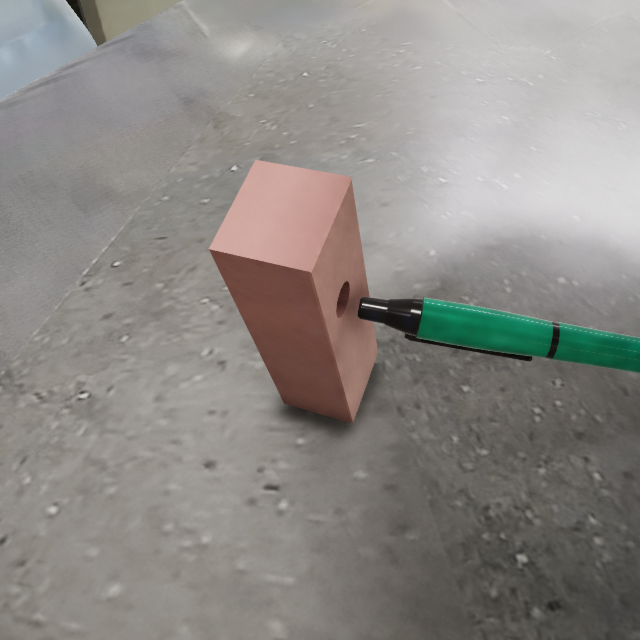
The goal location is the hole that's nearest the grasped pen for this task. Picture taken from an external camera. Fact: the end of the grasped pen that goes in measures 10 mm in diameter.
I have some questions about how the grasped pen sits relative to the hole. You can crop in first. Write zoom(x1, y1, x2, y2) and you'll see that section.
zoom(300, 190, 500, 390)
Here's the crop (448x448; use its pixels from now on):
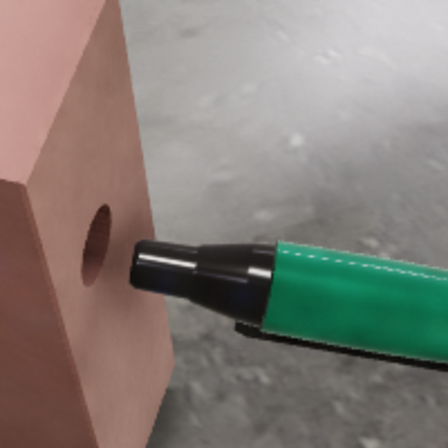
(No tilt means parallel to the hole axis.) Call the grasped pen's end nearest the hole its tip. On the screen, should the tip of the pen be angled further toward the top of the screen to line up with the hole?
Yes
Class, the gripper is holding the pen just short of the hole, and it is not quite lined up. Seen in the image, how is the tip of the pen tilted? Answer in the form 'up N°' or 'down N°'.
down 4°
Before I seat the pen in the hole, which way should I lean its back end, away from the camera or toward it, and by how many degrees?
Toward the camera, by 12 degrees.
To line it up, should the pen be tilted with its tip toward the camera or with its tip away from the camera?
Tilt it 12° with its tip away from the camera.
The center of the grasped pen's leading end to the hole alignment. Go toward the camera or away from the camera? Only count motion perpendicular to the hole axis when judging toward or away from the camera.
toward
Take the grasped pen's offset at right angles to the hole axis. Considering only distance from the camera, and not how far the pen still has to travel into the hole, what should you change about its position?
Move it closer to the camera
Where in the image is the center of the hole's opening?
[96, 245]
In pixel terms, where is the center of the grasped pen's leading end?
[131, 262]
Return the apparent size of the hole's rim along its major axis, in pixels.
86 px
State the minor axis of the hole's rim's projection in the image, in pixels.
23 px
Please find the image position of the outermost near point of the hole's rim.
[85, 243]
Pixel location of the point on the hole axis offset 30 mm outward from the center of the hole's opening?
[334, 302]
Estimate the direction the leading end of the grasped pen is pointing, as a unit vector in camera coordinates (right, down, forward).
[-0.98, -0.17, 0.09]
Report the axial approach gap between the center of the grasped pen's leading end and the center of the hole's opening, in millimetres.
3.4 mm
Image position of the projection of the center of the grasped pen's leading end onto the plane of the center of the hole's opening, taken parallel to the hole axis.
[106, 256]
